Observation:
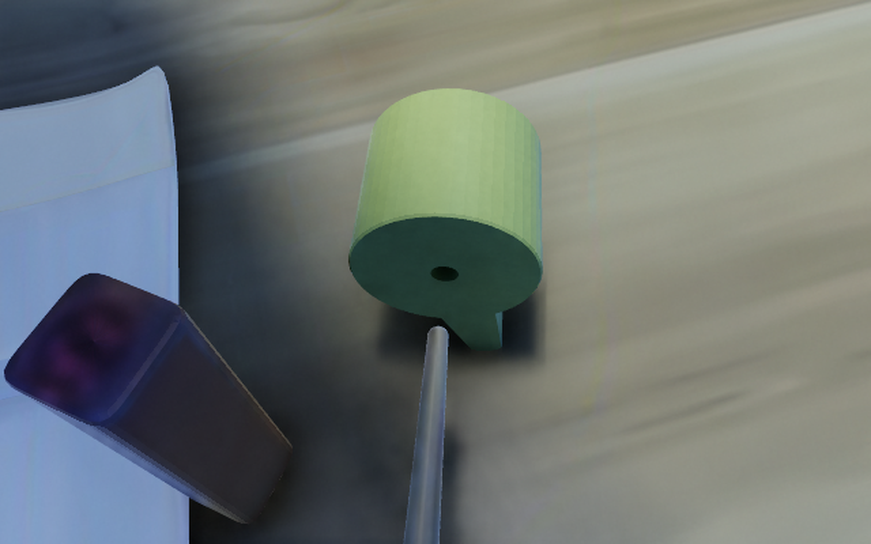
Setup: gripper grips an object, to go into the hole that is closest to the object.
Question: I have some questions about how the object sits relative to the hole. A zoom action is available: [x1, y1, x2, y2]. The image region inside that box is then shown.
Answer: [250, 150, 610, 510]
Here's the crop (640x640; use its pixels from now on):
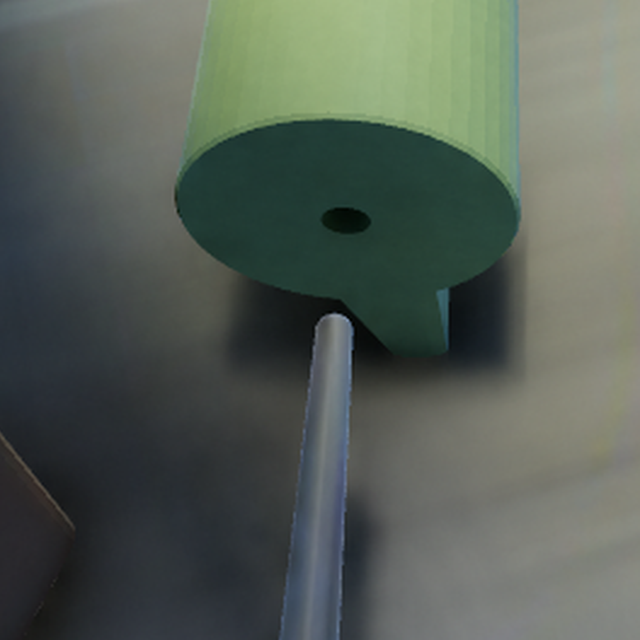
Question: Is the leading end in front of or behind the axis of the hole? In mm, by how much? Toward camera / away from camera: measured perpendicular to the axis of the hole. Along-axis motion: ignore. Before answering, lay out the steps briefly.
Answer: Leading end at (335, 316), hole at (345, 220)
Gap along the axis ≈ 18.0 mm
Pushed straight in, it lands at (347, 179)
Its miss has a component of 41.2 px toward the viewer
Scale that way ≈ 4.45 px/mm
Offset = 41.2 / 4.45 = 9.3 mm
Answer: in front, 9.3 mm
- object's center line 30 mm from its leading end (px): (312, 598)
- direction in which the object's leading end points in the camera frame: [0.07, -0.86, 0.50]
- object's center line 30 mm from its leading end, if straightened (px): (311, 596)
